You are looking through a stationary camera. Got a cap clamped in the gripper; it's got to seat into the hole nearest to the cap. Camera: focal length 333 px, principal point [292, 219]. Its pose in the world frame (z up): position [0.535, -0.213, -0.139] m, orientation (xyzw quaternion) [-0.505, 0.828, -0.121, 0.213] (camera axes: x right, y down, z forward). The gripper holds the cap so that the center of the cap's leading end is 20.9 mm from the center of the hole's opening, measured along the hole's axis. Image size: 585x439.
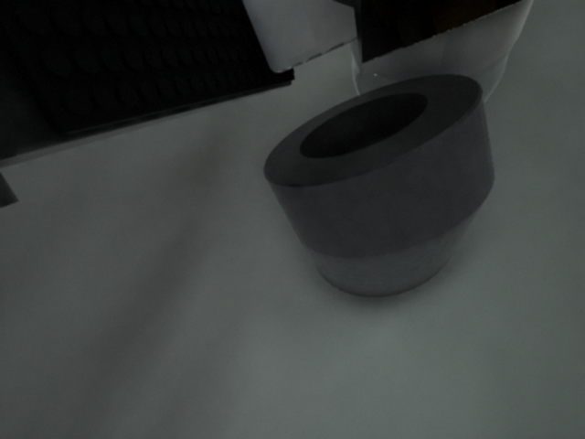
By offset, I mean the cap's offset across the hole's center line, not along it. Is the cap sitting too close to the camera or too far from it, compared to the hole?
Too close
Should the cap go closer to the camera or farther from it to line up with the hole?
Farther
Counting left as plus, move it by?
1 mm
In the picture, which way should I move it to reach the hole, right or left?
left
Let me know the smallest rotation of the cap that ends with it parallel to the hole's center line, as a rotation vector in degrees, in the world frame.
[-2, -4, 2]
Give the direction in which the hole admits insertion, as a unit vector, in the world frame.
[-0.55, 0.00, -0.83]
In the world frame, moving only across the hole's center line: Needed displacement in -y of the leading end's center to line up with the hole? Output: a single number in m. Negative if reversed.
0.000
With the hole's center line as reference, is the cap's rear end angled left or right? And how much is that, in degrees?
Right, 1°
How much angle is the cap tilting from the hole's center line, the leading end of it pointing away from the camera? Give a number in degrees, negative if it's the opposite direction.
-5
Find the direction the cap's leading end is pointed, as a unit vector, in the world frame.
[-0.61, 0.05, -0.79]
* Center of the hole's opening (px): [359, 123]
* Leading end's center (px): [335, 47]
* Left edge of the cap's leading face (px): [274, 75]
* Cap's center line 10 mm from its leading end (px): [321, 2]
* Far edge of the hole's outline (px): [353, 107]
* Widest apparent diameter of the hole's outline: 137 px
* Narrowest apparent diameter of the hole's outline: 42 px
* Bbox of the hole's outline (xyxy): [299, 92, 427, 158]
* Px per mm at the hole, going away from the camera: 1.1
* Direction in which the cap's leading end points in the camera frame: [0.38, 0.83, 0.40]
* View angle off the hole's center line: 72°
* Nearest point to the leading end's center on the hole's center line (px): [332, 47]
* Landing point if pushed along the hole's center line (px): [362, 125]
